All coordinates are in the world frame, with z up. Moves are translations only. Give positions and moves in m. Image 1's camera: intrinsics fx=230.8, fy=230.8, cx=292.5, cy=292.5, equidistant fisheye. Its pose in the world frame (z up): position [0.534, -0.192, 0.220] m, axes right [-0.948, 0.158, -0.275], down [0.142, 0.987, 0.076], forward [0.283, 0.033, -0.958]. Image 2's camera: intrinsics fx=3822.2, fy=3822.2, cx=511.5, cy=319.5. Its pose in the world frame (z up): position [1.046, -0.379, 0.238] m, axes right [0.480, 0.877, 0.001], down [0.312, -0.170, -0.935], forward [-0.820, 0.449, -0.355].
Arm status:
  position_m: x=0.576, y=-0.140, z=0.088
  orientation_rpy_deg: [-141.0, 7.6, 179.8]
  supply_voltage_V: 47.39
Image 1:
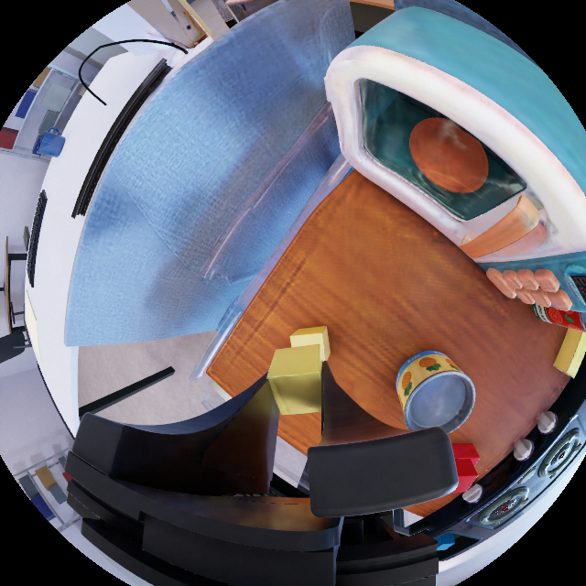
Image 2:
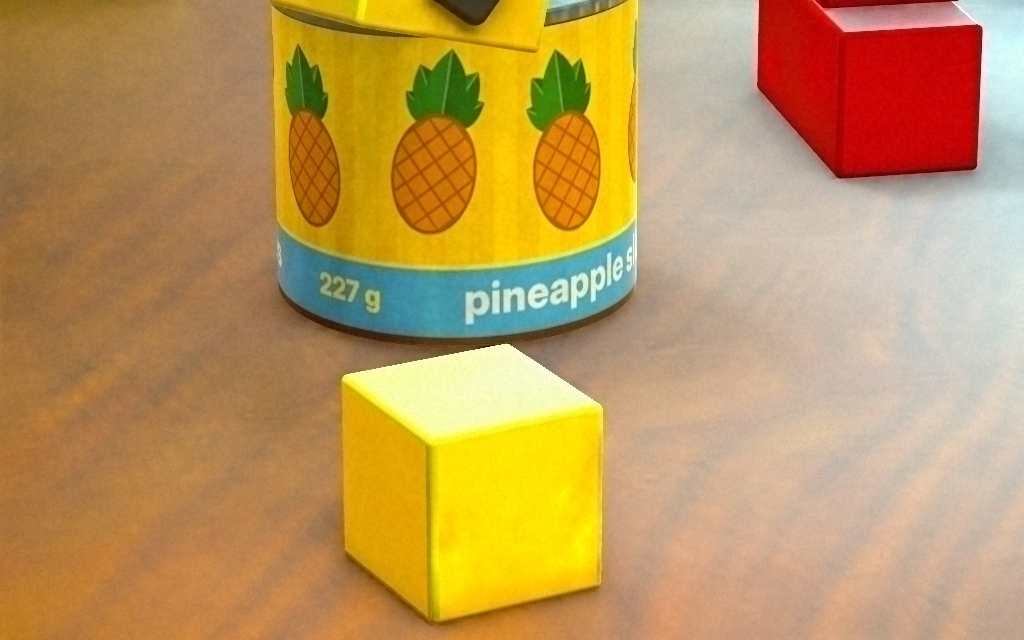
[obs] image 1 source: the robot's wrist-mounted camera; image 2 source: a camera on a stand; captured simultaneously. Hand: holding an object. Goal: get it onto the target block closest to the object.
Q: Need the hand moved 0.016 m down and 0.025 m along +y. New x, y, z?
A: x=0.576, y=-0.115, z=0.072
